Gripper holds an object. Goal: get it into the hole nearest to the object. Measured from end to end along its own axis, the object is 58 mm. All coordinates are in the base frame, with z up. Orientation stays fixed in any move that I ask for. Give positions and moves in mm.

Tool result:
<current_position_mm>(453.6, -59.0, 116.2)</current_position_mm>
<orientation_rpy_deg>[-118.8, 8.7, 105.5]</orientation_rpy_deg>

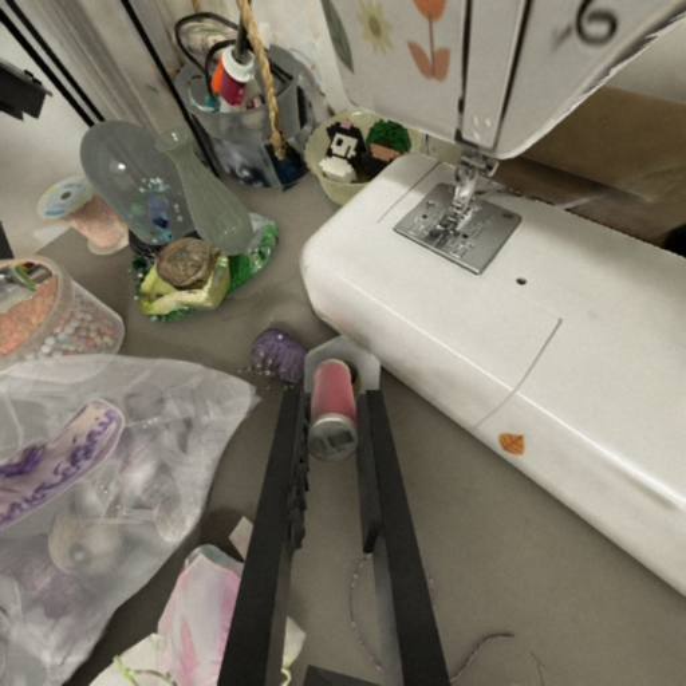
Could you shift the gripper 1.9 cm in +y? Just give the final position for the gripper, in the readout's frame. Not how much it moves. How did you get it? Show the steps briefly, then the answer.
Now at (453.6, -59.0, 116.2)
Move by (0.0, 19.0, 0.0)
x: 453.6 + 0.0 = 453.6
y: -59.0 + 19.0 = -40.0
z: 116.2 + 0.0 = 116.2
=> (453.6, -40.0, 116.2)
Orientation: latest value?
[-118.8, 8.7, 105.5]
